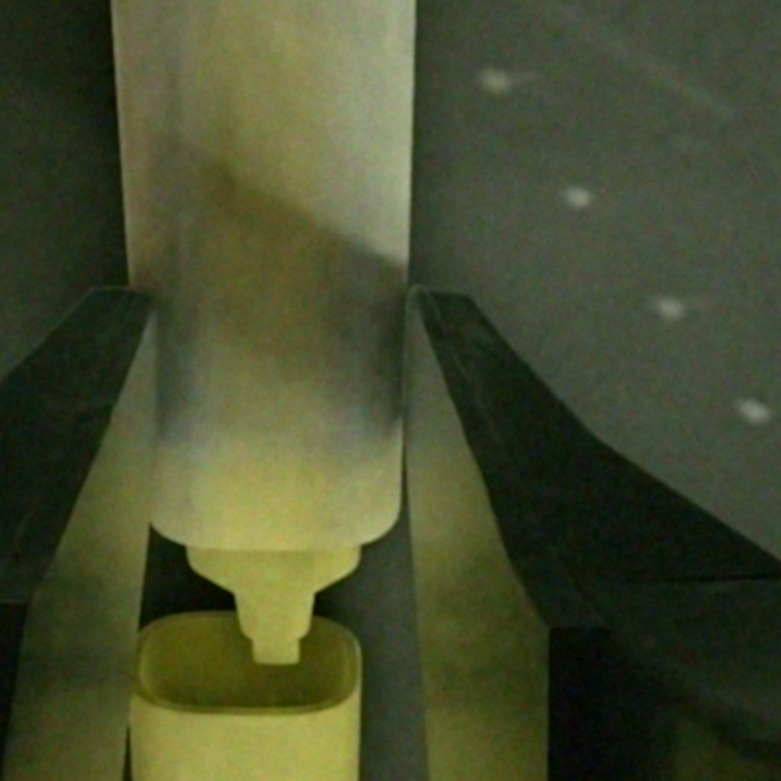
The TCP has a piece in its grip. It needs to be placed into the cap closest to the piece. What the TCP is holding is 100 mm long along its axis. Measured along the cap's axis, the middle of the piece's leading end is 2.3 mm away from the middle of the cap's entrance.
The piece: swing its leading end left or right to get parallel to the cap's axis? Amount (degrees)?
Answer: left, 1°
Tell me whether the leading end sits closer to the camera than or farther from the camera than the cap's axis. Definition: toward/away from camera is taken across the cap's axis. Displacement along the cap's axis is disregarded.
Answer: closer
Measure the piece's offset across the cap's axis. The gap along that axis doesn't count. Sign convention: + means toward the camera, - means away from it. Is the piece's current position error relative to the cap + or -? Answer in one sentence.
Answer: The error is +.
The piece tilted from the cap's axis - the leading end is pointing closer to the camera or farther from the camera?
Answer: farther
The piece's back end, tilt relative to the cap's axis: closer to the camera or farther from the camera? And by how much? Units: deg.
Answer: closer, 8°
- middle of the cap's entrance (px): [244, 661]
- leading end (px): [275, 659]
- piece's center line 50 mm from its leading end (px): [268, 255]
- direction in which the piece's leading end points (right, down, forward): [0.02, 0.84, 0.54]
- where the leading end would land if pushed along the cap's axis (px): [275, 677]
